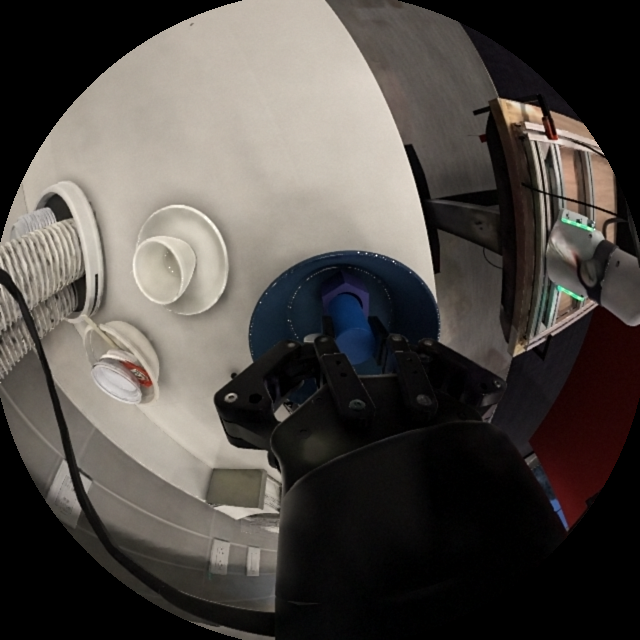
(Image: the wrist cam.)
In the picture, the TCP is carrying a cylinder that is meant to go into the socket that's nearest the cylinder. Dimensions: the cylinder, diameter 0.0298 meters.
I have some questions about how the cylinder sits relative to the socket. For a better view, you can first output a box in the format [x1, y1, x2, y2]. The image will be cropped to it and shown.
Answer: [300, 250, 410, 360]
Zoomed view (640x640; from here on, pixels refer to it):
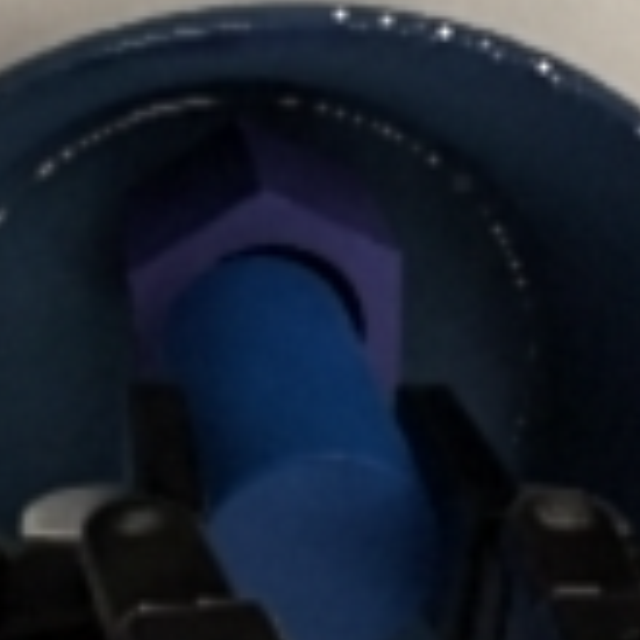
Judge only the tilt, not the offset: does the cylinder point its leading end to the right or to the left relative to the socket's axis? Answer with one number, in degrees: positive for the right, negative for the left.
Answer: -1
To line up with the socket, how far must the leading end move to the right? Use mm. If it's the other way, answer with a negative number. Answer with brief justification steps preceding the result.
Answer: Leading end at [254, 345], socket at [268, 335]
Gap along the axis ≈ 2.4 mm
Pushed straight in, it lands at [252, 338]
Its miss has a component of 16.3 px to the left
Scale that way ≈ 6.45 px/mm
Offset = 16.3 / 6.45 = 2.5 mm
Answer: 2.5
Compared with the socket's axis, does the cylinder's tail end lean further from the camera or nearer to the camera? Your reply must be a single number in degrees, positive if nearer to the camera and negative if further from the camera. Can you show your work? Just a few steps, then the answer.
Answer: Leading end at [254, 345]
50 mm back along its center line: [304, 522]
If it were straight, that would be at [300, 537]
The difference has a component of 13.2 px nearer to the camera
At about 6.64 px/mm, that's 13.2 / 6.64 = 2.0 mm
Its tail end leans asin(2.0 / 50) = 2° that way, so its leading end points further from the camera
Answer: 2
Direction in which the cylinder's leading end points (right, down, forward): [-0.03, -0.47, 0.88]
